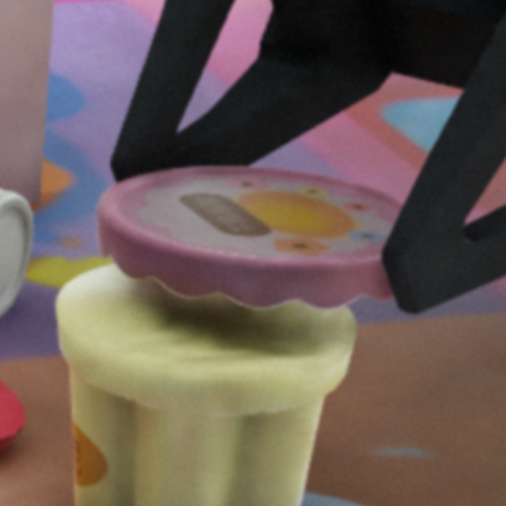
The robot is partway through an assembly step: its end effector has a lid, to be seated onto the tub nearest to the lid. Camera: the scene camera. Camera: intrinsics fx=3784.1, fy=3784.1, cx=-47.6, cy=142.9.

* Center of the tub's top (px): [206, 314]
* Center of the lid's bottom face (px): [260, 258]
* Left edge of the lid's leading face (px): [96, 245]
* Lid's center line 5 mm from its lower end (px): [262, 231]
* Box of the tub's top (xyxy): [56, 258, 357, 375]
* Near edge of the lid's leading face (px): [256, 309]
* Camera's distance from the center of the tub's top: 65.2 cm
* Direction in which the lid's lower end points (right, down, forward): [-0.05, 0.96, 0.28]
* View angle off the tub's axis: 68°
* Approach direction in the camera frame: [-0.06, 0.94, 0.34]
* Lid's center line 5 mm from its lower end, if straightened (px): [263, 231]
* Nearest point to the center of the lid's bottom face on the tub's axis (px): [209, 279]
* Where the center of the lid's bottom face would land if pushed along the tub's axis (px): [257, 292]
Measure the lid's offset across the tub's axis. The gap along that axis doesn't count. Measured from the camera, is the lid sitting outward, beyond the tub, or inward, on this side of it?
Outward
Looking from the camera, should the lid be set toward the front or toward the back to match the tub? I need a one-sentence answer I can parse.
It should be set toward the front.
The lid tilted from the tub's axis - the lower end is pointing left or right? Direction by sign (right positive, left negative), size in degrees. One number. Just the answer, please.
1
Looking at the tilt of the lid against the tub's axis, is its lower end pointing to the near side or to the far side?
Near side
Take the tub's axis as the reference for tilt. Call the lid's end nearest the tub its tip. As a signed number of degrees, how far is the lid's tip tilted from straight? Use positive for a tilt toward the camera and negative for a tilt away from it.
+4°
